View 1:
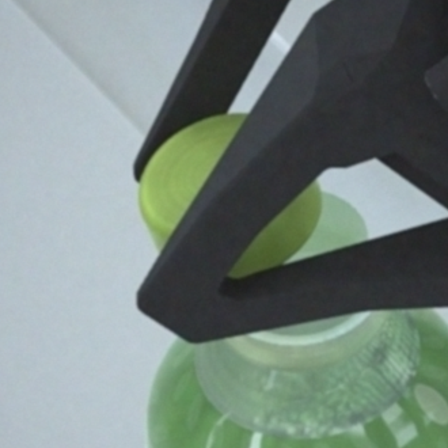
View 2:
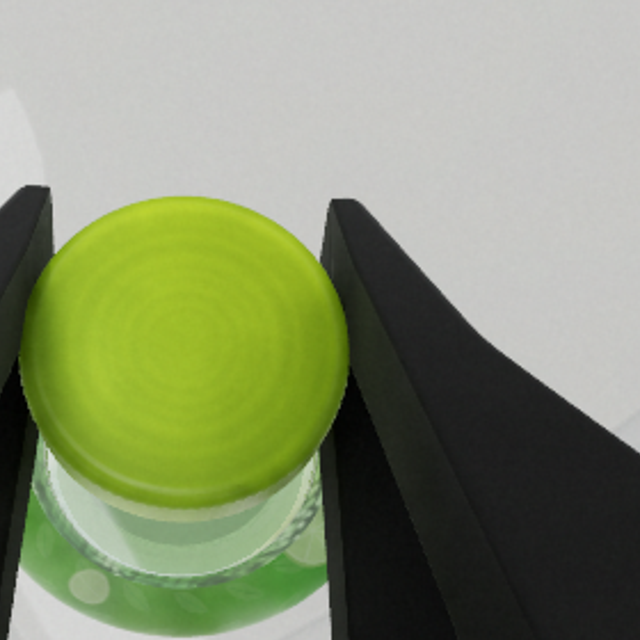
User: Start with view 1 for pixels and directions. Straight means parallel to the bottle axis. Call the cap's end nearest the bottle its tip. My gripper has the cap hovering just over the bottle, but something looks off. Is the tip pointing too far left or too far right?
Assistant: Too far right.
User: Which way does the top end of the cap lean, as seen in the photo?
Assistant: Left
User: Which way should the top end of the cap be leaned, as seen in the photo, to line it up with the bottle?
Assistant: Right
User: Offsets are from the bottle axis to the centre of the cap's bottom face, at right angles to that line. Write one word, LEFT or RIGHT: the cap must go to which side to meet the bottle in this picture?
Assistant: RIGHT
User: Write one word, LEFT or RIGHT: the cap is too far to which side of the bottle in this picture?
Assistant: LEFT
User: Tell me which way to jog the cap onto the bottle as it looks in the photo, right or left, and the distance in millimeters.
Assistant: Right, 9 millimeters
